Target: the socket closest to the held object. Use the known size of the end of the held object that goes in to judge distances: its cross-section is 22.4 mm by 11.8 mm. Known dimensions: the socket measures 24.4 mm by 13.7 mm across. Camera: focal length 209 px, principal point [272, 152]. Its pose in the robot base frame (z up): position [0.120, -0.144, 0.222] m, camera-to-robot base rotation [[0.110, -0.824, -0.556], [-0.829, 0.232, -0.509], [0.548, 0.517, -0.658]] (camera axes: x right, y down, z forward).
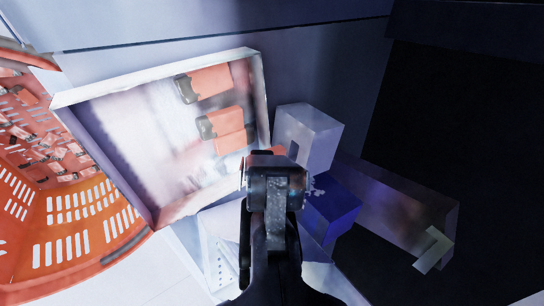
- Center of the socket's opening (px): [293, 151]
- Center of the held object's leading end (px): [282, 155]
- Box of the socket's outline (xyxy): [287, 139, 299, 164]
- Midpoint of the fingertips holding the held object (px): [260, 163]
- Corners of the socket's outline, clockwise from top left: [291, 139], [299, 145], [295, 164], [287, 157]
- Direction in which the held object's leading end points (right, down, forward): [0.79, -0.27, 0.54]
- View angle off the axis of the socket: 54 degrees
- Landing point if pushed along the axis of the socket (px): [291, 152]

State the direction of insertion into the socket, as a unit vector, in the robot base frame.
[0.01, -1.00, 0.00]

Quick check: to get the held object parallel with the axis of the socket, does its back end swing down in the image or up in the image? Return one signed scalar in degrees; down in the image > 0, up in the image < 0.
-3

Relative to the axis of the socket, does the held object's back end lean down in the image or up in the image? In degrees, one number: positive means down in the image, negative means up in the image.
3

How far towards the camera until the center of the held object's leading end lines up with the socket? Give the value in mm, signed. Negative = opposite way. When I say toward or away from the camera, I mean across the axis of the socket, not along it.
4

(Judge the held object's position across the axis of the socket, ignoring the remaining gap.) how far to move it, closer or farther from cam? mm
closer, 4 mm

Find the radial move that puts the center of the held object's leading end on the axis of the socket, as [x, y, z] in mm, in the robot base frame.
[2.4, 0.0, 2.8]

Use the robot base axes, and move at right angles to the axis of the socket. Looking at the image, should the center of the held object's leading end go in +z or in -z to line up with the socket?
+z
